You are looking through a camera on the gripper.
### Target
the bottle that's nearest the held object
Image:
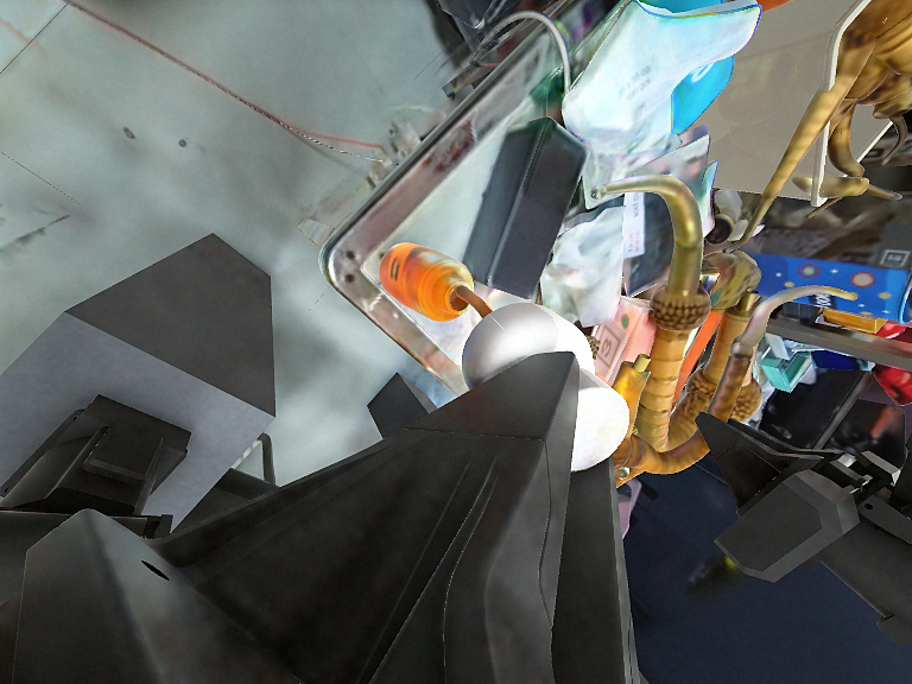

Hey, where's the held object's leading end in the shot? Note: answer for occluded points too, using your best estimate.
(461, 290)
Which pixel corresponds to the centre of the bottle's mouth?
(460, 298)
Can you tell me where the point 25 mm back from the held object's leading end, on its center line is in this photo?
(471, 301)
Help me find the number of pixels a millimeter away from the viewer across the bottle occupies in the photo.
1.4
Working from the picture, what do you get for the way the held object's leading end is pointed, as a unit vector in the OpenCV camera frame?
[-0.20, -0.36, 0.91]
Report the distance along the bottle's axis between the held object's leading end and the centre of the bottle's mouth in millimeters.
9.2 mm
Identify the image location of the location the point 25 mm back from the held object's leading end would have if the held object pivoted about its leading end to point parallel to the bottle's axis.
(484, 301)
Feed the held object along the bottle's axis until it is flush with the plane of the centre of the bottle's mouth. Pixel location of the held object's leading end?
(453, 287)
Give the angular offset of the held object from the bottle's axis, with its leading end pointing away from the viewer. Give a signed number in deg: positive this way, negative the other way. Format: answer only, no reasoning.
14
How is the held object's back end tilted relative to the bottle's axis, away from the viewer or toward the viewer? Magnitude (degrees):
14° toward
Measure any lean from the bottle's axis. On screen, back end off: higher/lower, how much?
Lower, 7°
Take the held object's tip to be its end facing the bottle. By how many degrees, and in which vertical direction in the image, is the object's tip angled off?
7° up
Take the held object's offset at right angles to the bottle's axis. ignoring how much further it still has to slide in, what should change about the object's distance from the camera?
make it farther
